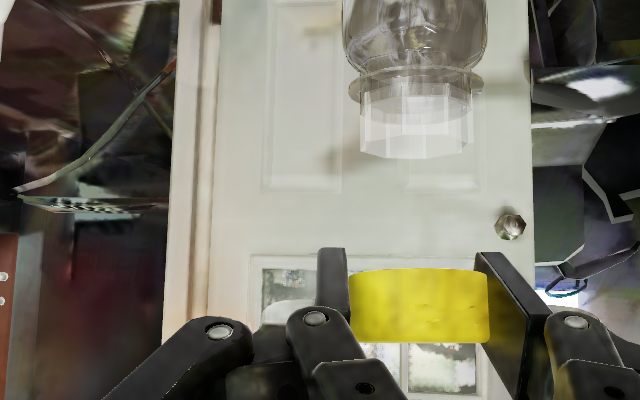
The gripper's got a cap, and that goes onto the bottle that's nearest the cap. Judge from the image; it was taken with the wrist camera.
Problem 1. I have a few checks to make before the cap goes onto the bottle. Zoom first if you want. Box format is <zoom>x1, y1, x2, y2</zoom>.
<zoom>270, 50, 620, 400</zoom>
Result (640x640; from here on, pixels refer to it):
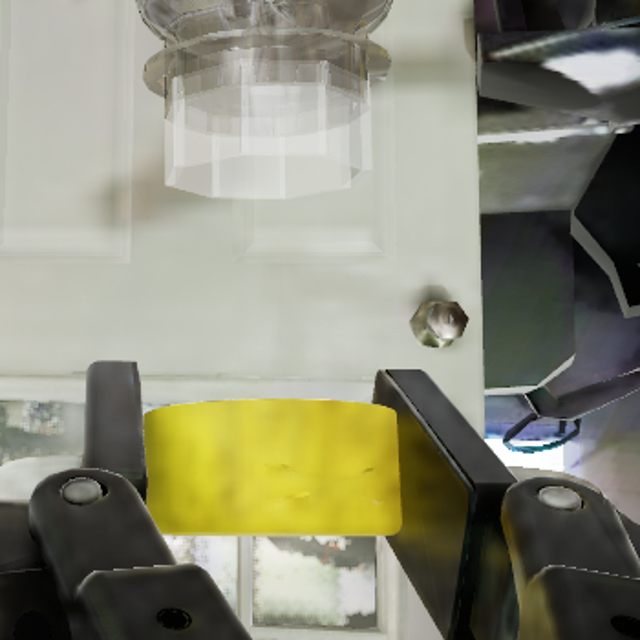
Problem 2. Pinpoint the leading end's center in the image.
[267, 414]
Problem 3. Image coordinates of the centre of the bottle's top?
[265, 178]
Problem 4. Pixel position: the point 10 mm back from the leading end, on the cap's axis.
[269, 488]
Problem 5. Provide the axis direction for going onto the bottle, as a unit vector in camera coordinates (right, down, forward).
[0.02, -0.99, 0.15]
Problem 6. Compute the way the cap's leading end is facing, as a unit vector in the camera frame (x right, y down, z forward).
[0.00, -0.97, 0.23]
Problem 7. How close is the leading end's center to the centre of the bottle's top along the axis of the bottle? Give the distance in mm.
33 mm
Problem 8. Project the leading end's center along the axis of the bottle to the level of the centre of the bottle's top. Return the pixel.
[266, 181]
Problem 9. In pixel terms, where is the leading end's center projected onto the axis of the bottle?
[266, 413]
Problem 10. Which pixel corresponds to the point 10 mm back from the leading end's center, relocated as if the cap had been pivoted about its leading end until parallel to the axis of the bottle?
[267, 488]
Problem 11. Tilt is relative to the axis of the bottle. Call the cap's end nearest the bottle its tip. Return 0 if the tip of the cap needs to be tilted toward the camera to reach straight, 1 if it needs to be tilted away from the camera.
0
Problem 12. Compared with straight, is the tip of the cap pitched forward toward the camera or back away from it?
The tip is pitched back away from the camera.
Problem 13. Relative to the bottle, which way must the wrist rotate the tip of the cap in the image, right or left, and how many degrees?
Right, 2 degrees
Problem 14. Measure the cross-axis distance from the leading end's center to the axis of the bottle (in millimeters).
2
